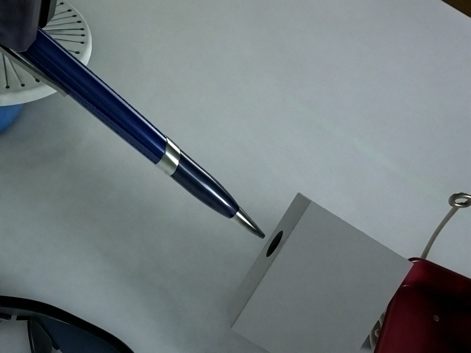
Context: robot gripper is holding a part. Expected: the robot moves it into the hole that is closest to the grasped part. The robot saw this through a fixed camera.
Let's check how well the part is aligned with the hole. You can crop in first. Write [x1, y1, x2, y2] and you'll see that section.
[190, 170, 320, 300]
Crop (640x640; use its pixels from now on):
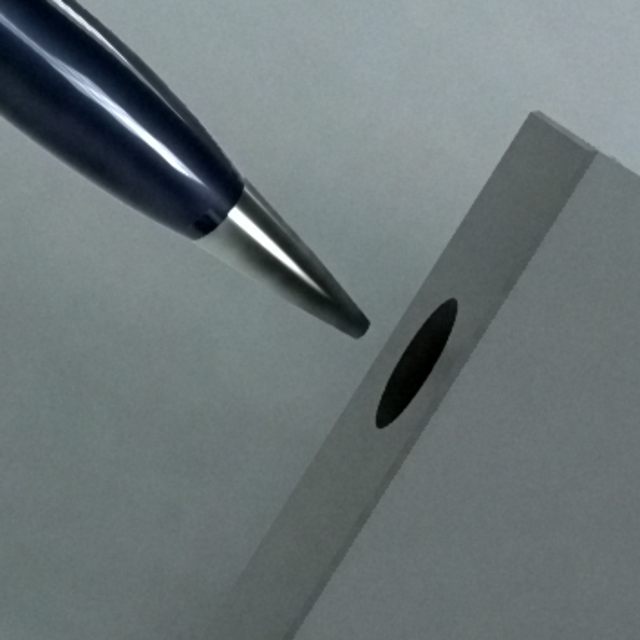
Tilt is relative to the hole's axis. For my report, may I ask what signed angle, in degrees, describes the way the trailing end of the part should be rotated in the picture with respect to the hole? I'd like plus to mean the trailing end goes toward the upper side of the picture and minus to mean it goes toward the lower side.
-8°
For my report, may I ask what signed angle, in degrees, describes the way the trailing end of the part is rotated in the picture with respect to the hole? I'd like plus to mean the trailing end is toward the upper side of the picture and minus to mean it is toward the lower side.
+8°
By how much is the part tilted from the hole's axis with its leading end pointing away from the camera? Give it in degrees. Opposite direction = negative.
15
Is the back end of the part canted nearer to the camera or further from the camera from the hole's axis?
nearer
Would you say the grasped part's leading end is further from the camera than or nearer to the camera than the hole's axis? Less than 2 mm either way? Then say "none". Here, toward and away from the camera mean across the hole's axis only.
further
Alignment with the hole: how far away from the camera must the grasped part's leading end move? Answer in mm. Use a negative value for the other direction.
-6.2
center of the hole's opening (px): (416, 363)
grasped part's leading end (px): (361, 329)
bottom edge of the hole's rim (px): (377, 428)
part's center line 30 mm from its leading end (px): (79, 94)
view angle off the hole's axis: 77 degrees
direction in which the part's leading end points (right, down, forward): [0.71, 0.61, 0.35]
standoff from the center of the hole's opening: 3.6 mm
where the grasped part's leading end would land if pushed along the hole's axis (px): (401, 353)
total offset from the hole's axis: 6.2 mm
